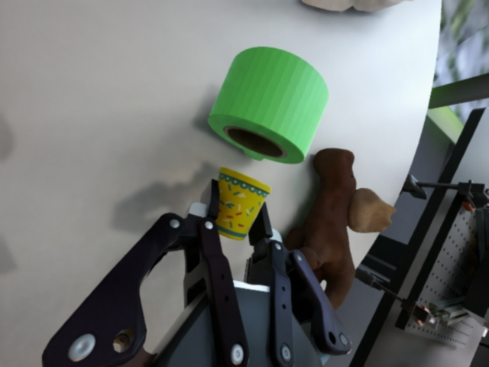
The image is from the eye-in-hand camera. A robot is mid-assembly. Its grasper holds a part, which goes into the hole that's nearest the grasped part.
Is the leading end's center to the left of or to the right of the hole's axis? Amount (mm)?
right, 4 mm
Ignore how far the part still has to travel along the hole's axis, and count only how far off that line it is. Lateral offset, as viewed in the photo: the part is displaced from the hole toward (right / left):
Right
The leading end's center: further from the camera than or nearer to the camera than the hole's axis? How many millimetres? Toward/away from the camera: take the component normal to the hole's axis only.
Hard to tell from this view: probably between 2 mm further and 16 mm further. A closer look or another angle would help.
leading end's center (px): (246, 177)
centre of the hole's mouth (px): (254, 143)
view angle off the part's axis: 86 degrees
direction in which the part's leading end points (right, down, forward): [0.39, -0.92, 0.04]
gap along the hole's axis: 28 mm
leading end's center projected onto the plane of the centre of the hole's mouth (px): (259, 147)
